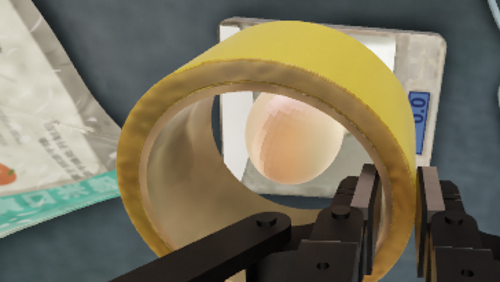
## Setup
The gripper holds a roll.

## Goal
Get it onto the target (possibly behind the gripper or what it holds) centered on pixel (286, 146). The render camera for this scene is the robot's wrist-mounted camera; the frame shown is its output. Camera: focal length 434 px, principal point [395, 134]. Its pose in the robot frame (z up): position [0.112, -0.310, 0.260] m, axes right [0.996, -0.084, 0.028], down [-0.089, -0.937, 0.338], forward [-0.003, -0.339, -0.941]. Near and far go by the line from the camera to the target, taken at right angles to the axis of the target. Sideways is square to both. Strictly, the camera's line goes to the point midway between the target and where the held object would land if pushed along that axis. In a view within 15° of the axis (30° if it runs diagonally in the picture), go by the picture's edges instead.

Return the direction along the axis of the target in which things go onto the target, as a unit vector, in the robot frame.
[0.00, 0.00, -1.00]
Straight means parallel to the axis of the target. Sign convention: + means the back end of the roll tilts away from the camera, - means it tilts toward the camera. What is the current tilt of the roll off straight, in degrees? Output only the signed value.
+7
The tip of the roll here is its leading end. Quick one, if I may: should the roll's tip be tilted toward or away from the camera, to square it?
Away
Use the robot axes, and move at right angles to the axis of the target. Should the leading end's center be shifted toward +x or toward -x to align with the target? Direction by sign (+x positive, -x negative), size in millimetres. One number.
-9.8
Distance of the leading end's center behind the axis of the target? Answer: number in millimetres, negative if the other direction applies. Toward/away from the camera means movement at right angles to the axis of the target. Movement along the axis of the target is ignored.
-11.7
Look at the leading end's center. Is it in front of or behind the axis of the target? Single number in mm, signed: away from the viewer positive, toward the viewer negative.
-11.7
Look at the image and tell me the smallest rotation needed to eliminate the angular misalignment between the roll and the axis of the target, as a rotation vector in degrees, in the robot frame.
[-6, 4, 0]
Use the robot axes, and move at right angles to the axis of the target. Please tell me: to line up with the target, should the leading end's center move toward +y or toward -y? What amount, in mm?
-y, 7.4 mm
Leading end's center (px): [301, 135]
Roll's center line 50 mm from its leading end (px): [268, 199]
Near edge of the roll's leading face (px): [355, 38]
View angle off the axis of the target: 24 deg
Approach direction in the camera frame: [-0.03, -0.34, 0.94]
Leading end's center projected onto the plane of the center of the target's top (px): [304, 129]
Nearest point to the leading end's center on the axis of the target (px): [282, 152]
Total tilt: 7 deg
